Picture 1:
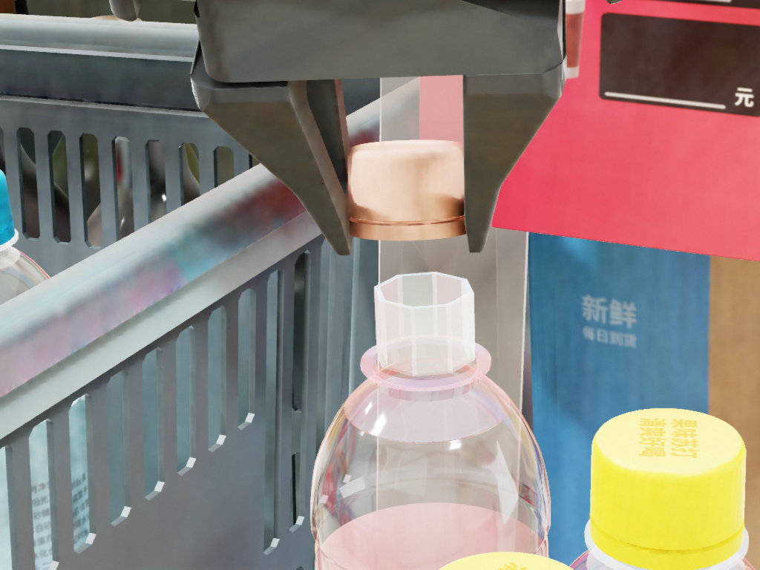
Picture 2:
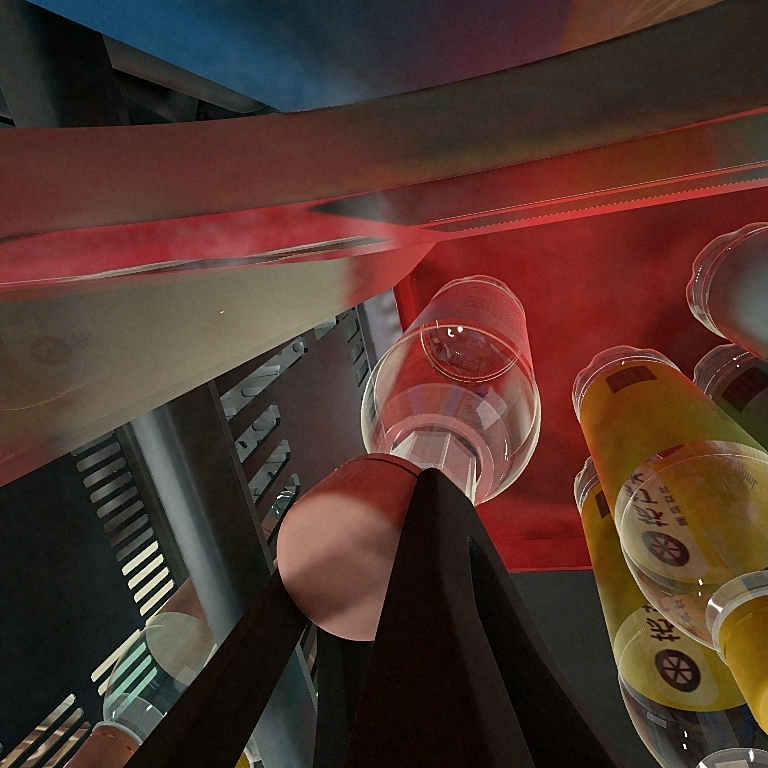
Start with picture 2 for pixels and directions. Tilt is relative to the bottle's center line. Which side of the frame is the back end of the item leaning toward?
Left
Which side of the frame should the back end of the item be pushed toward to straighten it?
Right
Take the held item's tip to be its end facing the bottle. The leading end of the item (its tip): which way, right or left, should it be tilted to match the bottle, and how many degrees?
Left, 9°
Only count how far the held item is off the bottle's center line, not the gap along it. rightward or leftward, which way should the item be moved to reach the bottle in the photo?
rightward
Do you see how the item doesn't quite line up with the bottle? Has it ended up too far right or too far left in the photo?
It's ended up too far left.
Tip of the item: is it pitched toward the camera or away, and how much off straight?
Away, 7°
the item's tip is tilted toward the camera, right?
no
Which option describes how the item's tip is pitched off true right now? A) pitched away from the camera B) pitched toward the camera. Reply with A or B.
A
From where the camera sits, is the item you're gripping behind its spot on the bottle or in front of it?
In front
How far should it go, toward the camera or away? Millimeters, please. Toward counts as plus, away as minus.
-1.7 mm
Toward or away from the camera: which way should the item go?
Away from the camera
